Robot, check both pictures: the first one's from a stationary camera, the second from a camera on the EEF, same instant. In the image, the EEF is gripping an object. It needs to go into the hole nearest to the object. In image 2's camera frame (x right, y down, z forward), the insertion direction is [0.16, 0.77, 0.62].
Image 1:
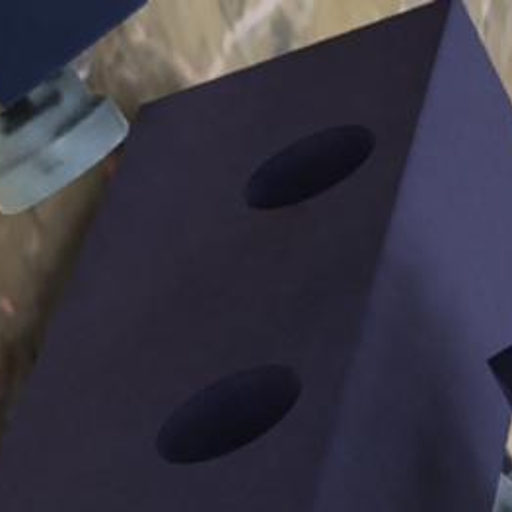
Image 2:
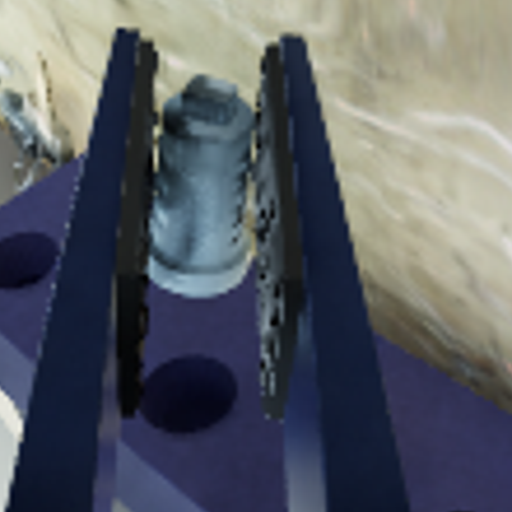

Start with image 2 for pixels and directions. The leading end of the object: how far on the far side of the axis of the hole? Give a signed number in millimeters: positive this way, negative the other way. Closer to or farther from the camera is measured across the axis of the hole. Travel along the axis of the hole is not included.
-2
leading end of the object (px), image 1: (67, 171)
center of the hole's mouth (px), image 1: (228, 413)
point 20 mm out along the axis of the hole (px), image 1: (152, 273)
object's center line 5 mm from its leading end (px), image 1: (42, 135)
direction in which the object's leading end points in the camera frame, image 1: [0.56, 0.80, 0.18]
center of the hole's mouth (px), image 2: (187, 393)
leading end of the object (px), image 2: (194, 260)
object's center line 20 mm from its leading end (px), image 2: (204, 162)
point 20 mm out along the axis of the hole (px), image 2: (165, 320)
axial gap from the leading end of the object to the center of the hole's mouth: 33 mm
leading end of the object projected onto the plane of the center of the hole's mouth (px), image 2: (228, 389)
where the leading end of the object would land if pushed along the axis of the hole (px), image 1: (193, 402)
